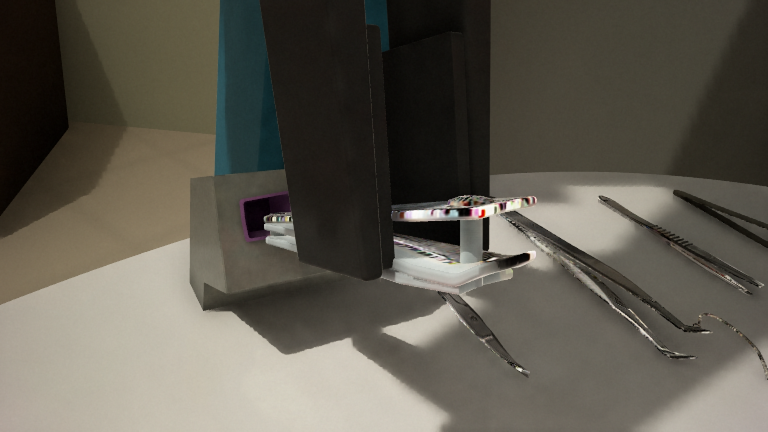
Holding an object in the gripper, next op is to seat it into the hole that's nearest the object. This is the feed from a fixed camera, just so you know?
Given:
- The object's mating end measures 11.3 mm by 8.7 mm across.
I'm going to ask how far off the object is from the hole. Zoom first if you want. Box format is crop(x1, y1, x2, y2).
crop(230, 180, 330, 280)
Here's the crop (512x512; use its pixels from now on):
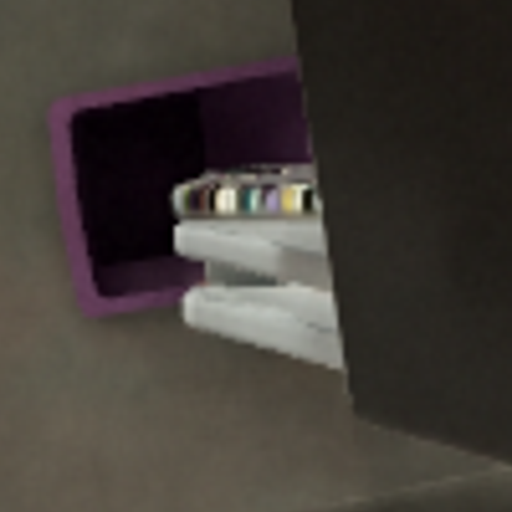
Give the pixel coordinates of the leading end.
(224, 238)
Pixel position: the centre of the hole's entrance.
(199, 182)
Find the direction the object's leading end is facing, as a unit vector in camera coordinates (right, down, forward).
[-0.62, -0.03, 0.78]
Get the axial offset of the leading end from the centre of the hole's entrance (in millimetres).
3
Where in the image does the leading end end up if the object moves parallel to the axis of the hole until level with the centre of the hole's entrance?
(205, 236)
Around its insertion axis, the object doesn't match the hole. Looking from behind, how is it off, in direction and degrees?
Clockwise by 3°
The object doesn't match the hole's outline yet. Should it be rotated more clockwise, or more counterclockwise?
It should be rotated more counterclockwise.
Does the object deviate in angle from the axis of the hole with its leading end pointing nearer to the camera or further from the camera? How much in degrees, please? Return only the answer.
6° nearer
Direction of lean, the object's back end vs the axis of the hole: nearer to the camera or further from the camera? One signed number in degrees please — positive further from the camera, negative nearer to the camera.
6
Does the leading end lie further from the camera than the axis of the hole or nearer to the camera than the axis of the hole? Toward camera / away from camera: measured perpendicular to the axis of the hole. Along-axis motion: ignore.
further
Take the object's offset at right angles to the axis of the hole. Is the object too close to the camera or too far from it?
Too far
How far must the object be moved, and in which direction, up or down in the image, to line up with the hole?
3 mm up
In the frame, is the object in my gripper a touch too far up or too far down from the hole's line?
down
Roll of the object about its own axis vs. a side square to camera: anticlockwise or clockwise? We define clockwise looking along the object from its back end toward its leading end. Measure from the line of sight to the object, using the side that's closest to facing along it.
anticlockwise
